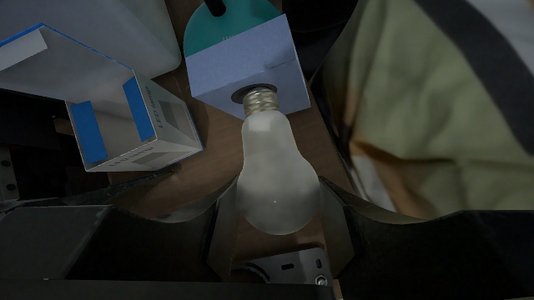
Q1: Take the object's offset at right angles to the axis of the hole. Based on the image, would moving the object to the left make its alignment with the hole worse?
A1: No
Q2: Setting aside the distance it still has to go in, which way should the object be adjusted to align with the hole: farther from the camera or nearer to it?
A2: Farther
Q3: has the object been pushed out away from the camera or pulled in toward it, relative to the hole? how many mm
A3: pulled in toward the camera, 12.7 mm
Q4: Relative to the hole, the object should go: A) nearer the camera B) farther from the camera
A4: B
